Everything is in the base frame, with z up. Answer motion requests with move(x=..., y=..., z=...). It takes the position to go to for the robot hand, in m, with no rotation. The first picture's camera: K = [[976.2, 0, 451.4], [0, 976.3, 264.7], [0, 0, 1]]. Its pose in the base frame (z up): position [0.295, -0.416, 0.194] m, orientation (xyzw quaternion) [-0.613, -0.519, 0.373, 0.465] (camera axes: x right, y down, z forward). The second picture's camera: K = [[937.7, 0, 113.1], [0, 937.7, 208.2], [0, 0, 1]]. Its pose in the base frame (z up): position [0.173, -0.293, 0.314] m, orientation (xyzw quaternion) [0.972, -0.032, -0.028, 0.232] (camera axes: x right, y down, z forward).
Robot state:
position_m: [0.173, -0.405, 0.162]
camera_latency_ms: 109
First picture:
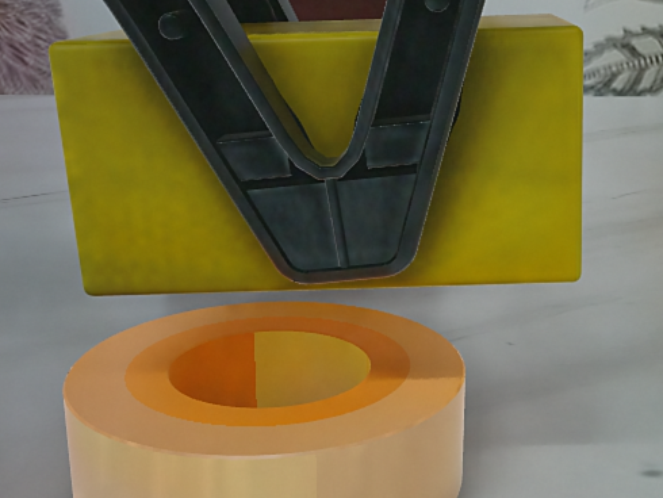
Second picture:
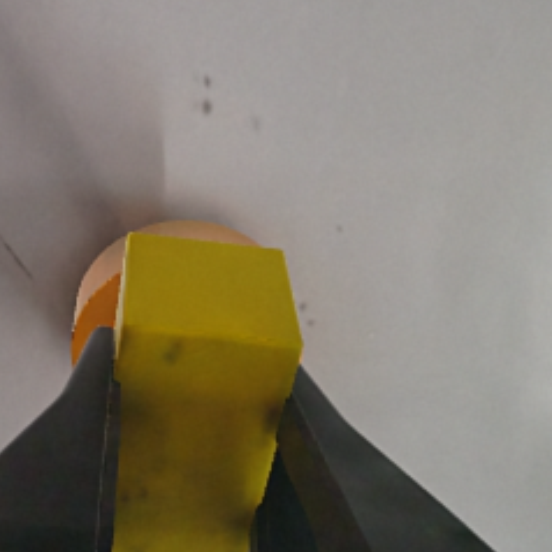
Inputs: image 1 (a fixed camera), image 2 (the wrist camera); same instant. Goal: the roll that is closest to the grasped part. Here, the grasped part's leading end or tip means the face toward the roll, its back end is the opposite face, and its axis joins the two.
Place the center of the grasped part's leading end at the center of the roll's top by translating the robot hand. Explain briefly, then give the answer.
Now at [0.173, -0.405, 0.162]
Move by [0.000, -0.010, -0.014]
x: 0.173 + 0.000 = 0.173
y: -0.405 - 0.010 = -0.415
z: 0.162 - 0.014 = 0.148
So: move(x=0.173, y=-0.415, z=0.148)
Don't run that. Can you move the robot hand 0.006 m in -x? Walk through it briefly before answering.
Now at [0.173, -0.405, 0.162]
Move by [-0.006, 0.000, 0.000]
x: 0.173 - 0.006 = 0.167
y: -0.405 + 0.000 = -0.405
z: 0.162 + 0.000 = 0.162
So: move(x=0.167, y=-0.405, z=0.162)
